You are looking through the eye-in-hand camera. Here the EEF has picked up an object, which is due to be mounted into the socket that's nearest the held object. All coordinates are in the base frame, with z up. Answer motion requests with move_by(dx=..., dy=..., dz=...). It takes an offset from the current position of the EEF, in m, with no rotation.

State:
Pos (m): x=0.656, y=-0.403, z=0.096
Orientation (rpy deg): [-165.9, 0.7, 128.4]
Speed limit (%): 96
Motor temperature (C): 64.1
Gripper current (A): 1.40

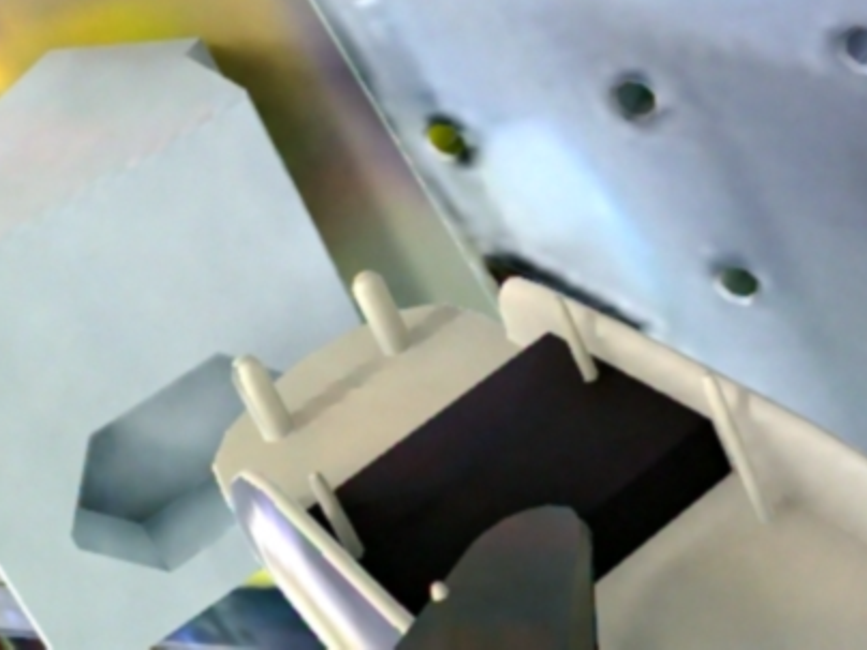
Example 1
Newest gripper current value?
1.40 A

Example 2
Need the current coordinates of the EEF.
x=0.656, y=-0.403, z=0.096
